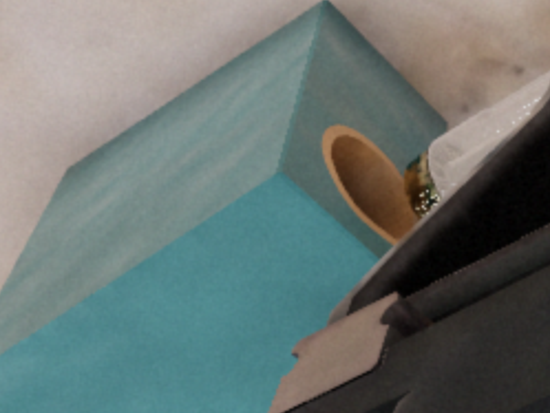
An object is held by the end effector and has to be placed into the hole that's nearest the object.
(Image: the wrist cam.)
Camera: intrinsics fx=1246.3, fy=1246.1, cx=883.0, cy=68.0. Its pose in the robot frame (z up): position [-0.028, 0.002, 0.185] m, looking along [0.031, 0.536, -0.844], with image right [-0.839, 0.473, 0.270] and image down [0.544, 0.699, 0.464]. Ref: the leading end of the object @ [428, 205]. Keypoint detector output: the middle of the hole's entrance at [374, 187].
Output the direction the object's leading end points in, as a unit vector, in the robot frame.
[0.99, 0.02, -0.11]
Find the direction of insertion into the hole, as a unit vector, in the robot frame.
[1.00, 0.00, 0.00]
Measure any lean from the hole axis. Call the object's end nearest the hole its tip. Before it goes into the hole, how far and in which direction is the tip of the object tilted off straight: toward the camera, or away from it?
6.2° away from the camera
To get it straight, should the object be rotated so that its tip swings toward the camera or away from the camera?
Toward the camera
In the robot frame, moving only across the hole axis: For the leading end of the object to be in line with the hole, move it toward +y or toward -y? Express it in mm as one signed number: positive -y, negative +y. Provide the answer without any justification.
7.5
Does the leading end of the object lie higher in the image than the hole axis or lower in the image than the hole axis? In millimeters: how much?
Lower, 6.0 mm
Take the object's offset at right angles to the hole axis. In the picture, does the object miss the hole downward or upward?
It misses downward in the picture.
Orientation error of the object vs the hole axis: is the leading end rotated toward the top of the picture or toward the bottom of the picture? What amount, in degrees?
Up, 1.6 degrees
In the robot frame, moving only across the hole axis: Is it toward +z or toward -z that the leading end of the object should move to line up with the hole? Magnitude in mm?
+z, 2.0 mm
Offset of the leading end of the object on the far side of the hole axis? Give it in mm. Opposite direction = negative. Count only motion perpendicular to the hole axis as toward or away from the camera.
5.0
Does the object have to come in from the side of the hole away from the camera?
Yes
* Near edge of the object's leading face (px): [409, 219]
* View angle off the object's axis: 62.1 degrees
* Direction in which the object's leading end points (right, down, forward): [-0.85, 0.50, 0.13]
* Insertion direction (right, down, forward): [-0.84, 0.54, 0.03]
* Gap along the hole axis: 2.4 mm
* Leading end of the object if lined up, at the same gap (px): [390, 177]
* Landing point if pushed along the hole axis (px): [414, 215]
